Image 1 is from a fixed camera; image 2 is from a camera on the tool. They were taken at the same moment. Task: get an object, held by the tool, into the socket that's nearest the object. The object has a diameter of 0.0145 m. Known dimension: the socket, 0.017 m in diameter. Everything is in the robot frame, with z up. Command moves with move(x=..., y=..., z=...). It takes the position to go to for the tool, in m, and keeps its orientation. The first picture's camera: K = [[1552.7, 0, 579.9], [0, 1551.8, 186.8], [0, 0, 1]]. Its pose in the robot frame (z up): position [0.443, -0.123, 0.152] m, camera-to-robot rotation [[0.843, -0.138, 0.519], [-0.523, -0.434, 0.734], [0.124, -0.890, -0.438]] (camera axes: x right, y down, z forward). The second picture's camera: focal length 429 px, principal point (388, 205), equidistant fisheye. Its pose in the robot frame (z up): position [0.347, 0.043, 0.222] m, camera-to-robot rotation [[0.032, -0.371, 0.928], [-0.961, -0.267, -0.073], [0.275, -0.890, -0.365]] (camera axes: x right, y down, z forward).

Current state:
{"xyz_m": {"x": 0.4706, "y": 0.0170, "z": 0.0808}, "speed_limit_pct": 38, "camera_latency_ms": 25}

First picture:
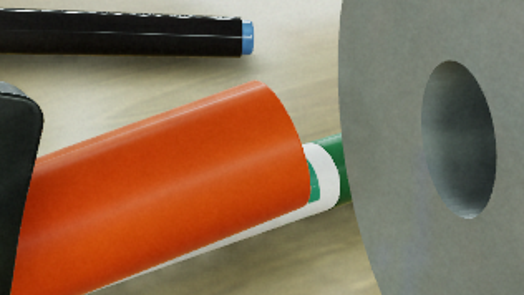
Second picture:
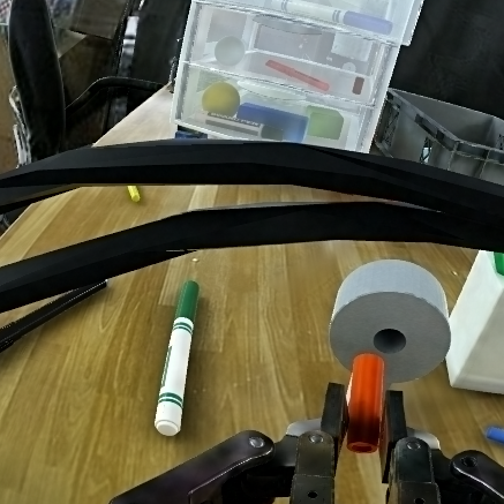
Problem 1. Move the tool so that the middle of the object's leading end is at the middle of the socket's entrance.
move(x=0.4869, y=0.0077, z=0.0833)

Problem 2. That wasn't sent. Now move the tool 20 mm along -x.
move(x=0.4506, y=0.0170, z=0.0808)
